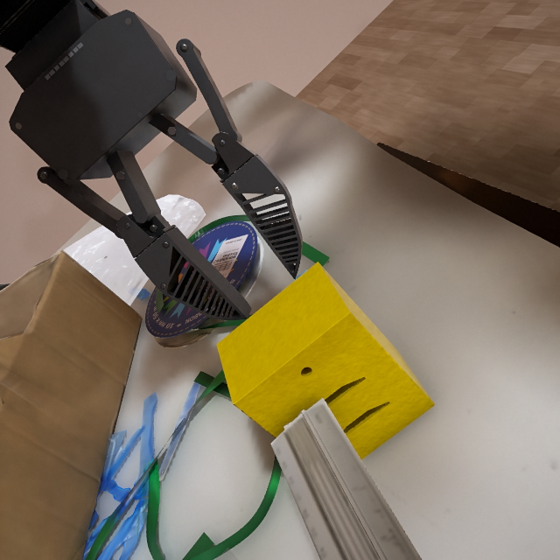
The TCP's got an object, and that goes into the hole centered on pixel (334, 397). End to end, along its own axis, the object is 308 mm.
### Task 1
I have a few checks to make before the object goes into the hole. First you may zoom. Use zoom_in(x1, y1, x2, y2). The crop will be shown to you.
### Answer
zoom_in(180, 280, 460, 560)
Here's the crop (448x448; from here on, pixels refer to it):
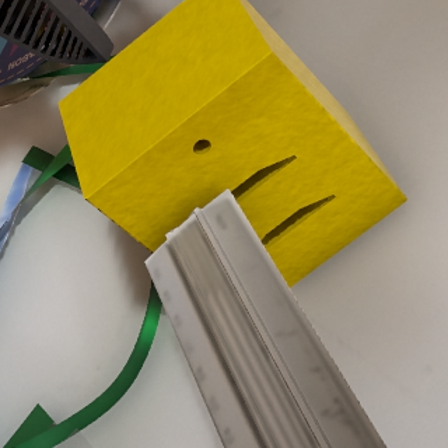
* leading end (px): [184, 224]
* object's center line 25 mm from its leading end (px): [213, 280]
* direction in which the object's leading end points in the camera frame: [-0.28, -0.39, 0.88]
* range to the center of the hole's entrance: 29.0 cm
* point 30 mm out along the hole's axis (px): [282, 261]
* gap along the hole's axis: 5.5 mm
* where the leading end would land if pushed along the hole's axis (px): [179, 211]
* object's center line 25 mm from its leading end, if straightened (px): [210, 288]
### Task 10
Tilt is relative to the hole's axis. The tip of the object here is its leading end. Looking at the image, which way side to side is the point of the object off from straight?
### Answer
Left
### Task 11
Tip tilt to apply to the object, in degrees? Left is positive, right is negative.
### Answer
-4°
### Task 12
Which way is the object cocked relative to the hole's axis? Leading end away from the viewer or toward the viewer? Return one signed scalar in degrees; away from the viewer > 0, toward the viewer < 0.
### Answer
5
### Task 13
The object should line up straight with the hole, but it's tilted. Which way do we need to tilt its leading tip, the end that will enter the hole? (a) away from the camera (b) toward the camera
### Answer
b
